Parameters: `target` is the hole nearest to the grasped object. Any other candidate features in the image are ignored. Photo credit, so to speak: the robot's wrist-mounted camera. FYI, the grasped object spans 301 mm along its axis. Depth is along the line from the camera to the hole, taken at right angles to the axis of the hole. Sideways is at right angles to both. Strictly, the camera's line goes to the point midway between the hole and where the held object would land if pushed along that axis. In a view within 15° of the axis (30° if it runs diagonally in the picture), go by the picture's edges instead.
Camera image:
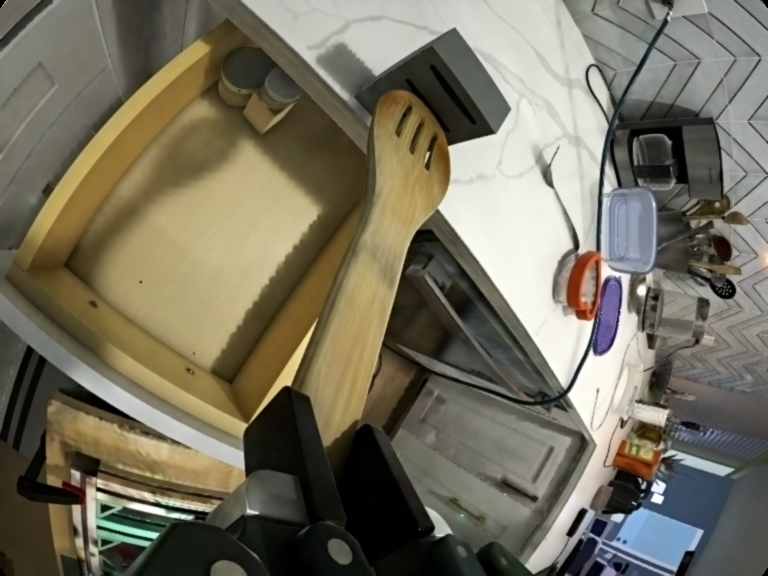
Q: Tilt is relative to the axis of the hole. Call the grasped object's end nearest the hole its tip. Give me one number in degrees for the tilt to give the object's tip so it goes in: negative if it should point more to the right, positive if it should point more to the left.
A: -8°

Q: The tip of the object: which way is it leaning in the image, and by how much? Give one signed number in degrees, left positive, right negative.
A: 8°

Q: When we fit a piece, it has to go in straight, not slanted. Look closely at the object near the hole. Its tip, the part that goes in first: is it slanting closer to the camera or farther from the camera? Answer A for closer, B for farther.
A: B

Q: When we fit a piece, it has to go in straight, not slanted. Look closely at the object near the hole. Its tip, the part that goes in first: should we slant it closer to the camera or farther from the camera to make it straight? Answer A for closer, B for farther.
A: A

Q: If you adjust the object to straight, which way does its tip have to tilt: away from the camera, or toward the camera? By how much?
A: Toward the camera, 23 degrees

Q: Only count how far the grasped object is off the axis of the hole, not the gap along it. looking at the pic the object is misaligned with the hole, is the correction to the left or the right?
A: to the left
